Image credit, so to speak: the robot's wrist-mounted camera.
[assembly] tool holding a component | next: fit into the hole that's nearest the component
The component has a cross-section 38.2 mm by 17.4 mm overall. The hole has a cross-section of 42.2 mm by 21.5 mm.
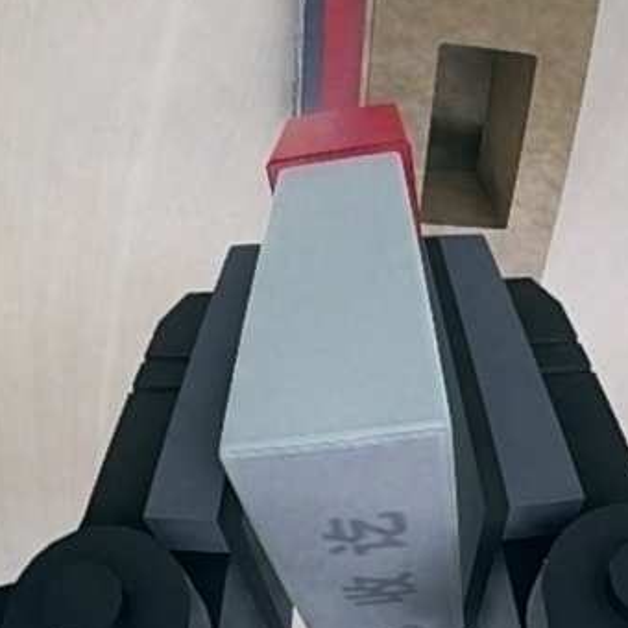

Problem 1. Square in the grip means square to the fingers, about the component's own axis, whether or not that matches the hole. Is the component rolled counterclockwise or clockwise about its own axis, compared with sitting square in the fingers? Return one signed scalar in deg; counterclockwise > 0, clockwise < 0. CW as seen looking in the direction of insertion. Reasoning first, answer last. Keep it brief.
Across its leading end, its midline runs from (306, 229) to (411, 214)
Square in the fingers, that would run from (306, 224) to (411, 219)
So it's rolled about 6° counterclockwise
Answer: 6
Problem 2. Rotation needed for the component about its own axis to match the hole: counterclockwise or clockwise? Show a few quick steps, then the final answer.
Across its leading end, its midline runs from (306, 229) to (411, 214)
Matched to the hole, that would run from (305, 219) to (411, 224)
So it's rolled about 12° counterclockwise
Answer: clockwise
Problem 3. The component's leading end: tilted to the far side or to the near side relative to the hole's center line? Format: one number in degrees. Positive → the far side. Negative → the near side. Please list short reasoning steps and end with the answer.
If it were straight, the component would be seen about 25° from end-on
It's seen about 24° from end-on
Its back end leans 25 - 24 = 1° to the near side, so its leading end points to the far side
Answer: 1
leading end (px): (358, 221)
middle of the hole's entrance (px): (476, 141)
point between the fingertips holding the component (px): (361, 343)
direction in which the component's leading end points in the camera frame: [-0.03, -0.55, 0.84]
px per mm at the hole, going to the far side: 4.2
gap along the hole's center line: 34.8 mm
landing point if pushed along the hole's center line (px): (357, 154)
